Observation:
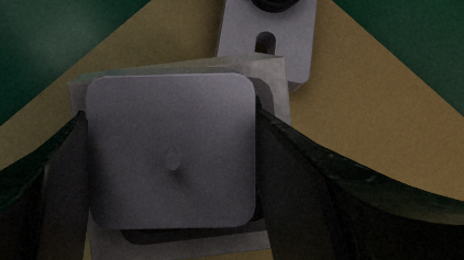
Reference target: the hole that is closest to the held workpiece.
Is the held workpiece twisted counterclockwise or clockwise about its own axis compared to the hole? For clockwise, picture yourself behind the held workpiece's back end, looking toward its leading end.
Clockwise
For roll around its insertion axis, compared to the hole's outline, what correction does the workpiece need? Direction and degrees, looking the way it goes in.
Counterclockwise 5°
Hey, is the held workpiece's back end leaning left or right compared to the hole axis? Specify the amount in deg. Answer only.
Left, 1 deg
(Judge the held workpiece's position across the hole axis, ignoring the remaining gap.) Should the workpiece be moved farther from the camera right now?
Yes
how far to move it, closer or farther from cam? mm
farther, 14.3 mm
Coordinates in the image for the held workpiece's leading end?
(168,136)
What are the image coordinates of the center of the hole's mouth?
(194,162)
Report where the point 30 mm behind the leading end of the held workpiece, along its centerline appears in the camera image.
(172,161)
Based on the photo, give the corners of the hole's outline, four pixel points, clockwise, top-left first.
(114,104), (260,86), (272,219), (131,235)
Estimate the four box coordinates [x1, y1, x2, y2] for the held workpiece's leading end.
[93, 65, 242, 204]
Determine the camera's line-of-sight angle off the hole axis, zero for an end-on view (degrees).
19 deg
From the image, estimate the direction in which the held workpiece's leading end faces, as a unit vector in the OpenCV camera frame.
[0.02, -0.10, 0.99]
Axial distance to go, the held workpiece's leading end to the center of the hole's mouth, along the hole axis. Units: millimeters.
4.7 mm
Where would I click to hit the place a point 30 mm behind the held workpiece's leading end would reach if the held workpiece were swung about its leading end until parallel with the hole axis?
(174,160)
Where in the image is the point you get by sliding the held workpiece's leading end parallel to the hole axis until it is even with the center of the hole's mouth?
(168,133)
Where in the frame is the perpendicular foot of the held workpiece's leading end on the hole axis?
(196,166)
